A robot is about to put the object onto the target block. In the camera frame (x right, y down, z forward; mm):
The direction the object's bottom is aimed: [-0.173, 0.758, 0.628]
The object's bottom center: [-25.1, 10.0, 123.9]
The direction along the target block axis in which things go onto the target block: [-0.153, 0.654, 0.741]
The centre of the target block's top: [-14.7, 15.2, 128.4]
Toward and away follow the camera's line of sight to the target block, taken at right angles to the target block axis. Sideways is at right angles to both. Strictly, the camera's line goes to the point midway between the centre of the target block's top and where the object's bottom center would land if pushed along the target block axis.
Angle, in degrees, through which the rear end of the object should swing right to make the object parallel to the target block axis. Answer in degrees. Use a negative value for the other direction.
-2
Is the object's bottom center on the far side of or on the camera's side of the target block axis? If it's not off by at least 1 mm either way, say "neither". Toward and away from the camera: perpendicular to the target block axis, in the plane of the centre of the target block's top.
Far side
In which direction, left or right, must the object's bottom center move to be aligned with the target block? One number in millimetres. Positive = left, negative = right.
-11.2
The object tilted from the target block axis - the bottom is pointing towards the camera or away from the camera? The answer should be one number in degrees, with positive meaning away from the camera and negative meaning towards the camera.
-9
